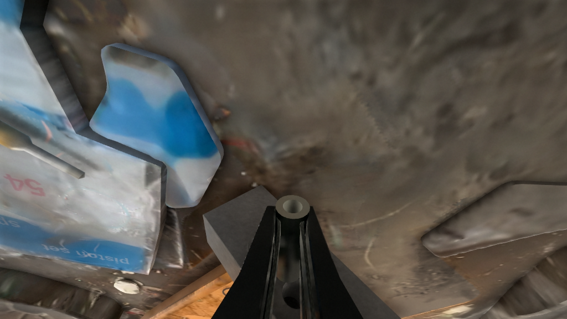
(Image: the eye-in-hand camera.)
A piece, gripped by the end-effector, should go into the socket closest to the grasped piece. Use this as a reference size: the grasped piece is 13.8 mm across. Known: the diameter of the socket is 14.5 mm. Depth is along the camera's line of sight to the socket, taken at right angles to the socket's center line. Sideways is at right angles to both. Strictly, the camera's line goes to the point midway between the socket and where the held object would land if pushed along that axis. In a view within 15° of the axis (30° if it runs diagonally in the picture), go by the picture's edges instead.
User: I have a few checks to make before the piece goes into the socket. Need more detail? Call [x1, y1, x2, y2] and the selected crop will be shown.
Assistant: [200, 159, 360, 319]
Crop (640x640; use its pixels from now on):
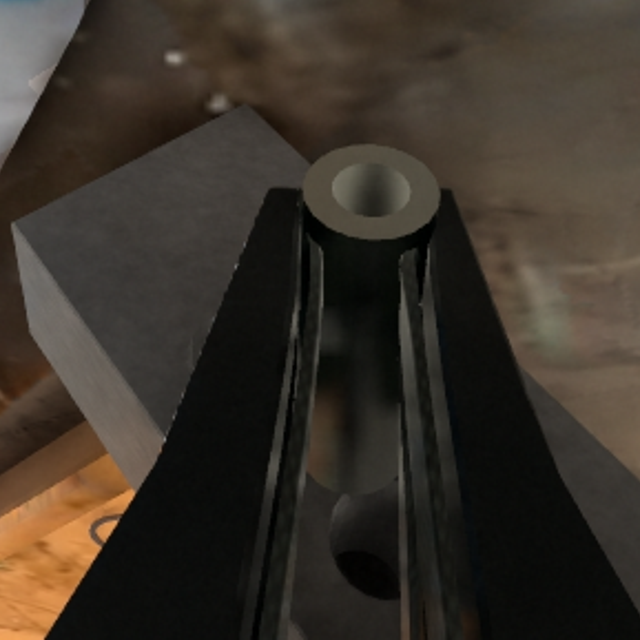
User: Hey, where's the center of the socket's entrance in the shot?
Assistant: [383, 535]
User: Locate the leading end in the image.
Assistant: [352, 440]
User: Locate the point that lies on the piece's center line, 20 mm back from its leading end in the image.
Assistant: [360, 334]
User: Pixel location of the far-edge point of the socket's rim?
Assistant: [399, 482]
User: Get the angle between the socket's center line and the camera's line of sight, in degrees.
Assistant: 22.6
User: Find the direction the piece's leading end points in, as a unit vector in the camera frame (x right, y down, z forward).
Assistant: [-0.03, 0.86, 0.51]
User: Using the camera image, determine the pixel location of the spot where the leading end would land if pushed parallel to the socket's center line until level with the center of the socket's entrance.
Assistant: [338, 490]
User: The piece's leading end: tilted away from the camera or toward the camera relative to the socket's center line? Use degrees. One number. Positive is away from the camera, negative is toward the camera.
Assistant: -5.5
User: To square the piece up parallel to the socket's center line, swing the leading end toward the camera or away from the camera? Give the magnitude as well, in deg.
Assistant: 5.5 degrees away
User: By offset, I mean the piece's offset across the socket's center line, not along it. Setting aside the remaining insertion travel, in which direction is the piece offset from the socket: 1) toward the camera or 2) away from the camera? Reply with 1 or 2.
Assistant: 2
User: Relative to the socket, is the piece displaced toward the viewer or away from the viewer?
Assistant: Away from the viewer
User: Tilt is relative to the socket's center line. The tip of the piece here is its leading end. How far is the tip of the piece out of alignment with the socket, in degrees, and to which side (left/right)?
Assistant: 7.1 degrees, right
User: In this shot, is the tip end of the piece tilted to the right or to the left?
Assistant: It's tilted to the right.
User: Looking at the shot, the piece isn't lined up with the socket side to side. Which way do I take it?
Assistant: Right
